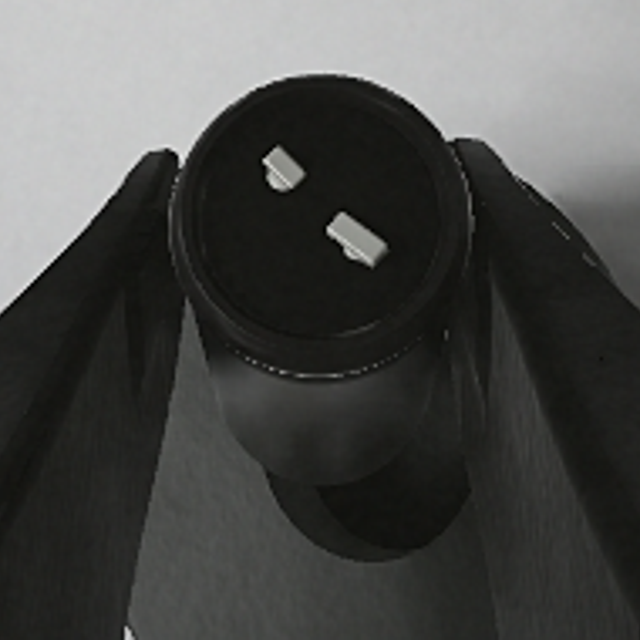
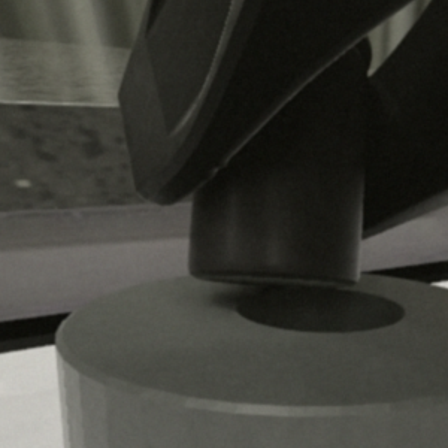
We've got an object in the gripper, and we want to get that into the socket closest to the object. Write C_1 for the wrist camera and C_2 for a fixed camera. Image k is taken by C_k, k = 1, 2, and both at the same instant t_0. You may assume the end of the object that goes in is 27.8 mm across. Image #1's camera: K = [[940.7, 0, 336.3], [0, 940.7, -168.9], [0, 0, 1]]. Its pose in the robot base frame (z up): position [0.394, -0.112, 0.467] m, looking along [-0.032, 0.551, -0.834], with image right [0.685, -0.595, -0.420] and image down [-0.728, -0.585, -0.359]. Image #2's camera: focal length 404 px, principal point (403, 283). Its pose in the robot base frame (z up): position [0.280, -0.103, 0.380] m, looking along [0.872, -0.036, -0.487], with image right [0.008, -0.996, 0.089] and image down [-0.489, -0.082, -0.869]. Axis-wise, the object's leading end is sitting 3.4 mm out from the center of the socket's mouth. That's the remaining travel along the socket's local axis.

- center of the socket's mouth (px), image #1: (368, 418)
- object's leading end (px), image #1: (324, 358)
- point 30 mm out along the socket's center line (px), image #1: (319, 399)
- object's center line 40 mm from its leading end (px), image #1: (321, 220)
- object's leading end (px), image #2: (277, 283)
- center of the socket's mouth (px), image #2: (323, 306)
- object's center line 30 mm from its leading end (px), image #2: (287, 114)
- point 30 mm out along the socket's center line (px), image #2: (332, 125)
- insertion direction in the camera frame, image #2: [-0.09, 0.98, 0.20]
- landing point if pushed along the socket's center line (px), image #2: (277, 302)
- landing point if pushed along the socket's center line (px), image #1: (329, 361)

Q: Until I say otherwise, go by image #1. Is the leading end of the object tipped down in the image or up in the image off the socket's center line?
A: down

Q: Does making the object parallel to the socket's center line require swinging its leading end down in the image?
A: no

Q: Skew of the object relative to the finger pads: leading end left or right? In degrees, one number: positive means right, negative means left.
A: 0

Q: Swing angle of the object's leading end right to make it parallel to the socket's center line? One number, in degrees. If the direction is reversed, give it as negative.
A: +11

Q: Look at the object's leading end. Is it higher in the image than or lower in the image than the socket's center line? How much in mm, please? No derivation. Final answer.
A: higher, 6.3 mm

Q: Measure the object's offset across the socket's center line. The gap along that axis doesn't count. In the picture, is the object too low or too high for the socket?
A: It's too high in the picture.

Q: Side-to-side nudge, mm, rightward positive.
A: 5.0 mm

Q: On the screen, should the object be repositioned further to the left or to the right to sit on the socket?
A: It should be repositioned further to the right.
